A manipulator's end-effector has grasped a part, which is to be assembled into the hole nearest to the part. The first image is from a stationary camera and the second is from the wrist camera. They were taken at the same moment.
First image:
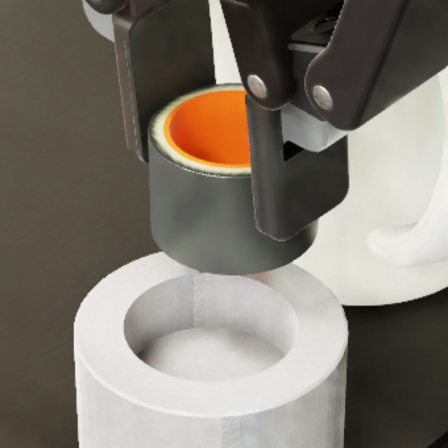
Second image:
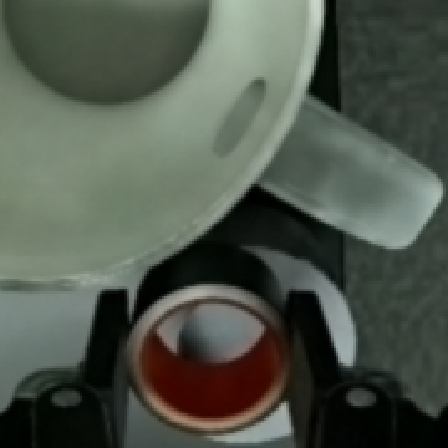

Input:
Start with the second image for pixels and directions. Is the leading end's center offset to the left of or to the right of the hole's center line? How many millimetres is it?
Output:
left, 8 mm
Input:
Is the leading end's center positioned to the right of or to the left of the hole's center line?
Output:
left
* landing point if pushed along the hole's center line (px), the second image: (209,293)
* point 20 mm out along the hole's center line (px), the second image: (253,390)
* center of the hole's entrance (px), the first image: (210,325)
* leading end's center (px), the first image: (234,226)
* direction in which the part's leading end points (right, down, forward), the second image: [-0.07, -0.31, 0.95]
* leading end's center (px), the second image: (210,313)
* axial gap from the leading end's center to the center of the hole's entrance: 12 mm
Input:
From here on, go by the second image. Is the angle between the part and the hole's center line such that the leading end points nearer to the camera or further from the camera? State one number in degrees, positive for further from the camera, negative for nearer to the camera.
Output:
0
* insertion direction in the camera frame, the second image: [-0.08, -0.31, 0.95]
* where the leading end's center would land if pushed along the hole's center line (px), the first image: (234,271)
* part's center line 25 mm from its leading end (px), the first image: (234,128)
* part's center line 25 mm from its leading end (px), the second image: (211,362)
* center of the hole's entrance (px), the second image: (247,352)
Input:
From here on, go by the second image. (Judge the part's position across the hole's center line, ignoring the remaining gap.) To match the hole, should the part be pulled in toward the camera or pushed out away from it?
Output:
Pushed out
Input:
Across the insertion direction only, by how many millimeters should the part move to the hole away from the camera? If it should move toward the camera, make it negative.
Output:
+18 mm
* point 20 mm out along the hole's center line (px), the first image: (210,249)
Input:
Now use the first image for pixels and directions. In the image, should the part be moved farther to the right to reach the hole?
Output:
No
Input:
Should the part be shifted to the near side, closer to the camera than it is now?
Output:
Yes
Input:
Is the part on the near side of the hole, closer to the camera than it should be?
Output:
No
